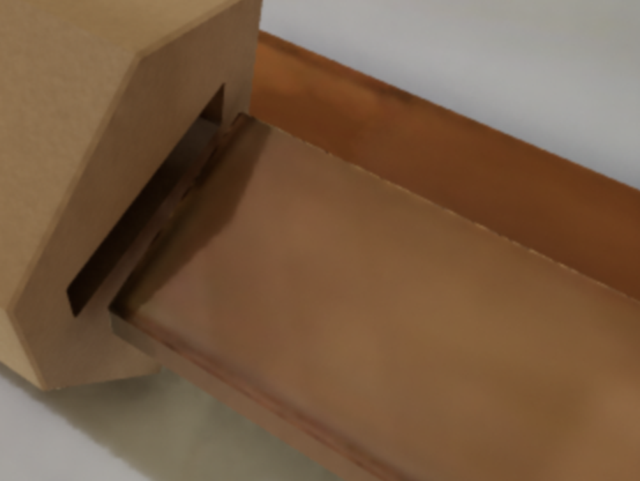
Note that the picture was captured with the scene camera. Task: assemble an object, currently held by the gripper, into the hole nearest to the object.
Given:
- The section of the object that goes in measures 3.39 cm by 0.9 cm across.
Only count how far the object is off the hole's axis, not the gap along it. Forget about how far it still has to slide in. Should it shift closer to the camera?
Yes
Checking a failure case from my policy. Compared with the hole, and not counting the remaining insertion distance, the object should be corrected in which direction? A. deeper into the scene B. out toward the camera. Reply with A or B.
B
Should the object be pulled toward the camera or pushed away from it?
pulled
